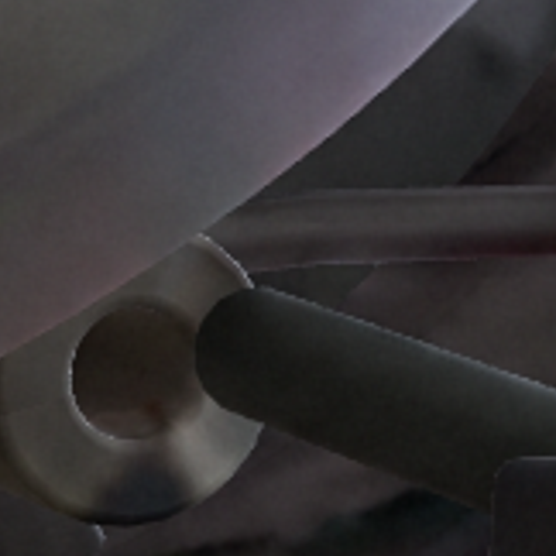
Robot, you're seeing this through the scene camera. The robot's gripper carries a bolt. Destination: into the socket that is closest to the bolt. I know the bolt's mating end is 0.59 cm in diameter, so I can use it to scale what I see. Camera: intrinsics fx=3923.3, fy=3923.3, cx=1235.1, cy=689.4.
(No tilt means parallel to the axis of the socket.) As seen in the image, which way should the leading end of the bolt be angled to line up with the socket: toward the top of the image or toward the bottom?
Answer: bottom
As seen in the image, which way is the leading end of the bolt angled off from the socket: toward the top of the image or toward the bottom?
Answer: top
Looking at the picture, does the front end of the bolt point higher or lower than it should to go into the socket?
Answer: higher
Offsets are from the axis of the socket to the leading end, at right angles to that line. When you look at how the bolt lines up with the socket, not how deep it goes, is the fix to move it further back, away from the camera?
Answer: Yes
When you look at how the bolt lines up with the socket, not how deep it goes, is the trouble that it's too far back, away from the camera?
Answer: No
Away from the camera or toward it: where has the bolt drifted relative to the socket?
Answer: Toward it
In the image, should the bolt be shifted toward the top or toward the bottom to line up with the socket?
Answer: Toward the bottom
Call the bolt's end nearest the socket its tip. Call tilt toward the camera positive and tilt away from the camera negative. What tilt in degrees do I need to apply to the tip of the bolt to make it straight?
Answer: -3°
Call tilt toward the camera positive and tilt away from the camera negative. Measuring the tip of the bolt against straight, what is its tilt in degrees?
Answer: +3°
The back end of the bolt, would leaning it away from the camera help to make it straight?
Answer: No
